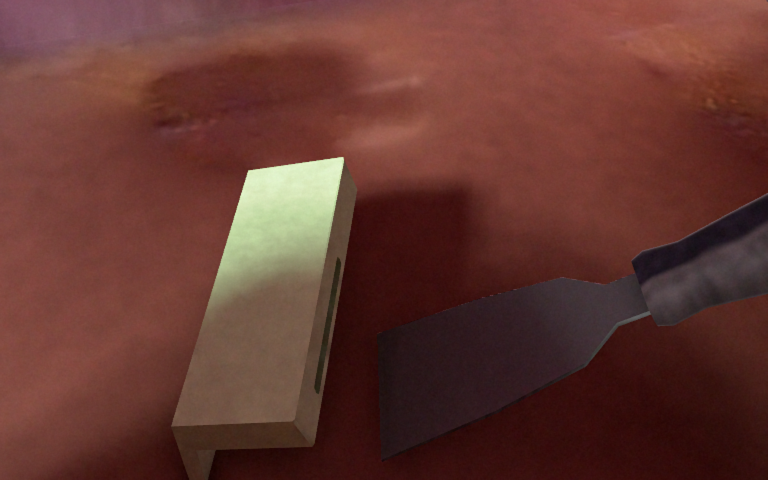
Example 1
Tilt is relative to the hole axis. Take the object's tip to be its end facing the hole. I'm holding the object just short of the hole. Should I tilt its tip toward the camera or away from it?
Toward the camera.
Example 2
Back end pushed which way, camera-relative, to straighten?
Away from the camera.
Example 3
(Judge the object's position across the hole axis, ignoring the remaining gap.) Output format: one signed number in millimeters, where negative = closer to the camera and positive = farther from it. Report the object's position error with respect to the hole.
6.9
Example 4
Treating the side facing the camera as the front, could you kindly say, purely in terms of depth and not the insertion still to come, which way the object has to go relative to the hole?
Toward the front
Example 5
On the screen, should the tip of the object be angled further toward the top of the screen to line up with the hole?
Yes
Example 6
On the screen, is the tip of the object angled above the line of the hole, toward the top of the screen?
No
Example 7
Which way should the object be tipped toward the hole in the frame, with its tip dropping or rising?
rising
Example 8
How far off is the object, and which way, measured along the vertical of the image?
24.8 mm toward the bottom
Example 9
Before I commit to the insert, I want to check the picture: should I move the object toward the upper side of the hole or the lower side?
Move it toward the upper side in the picture.
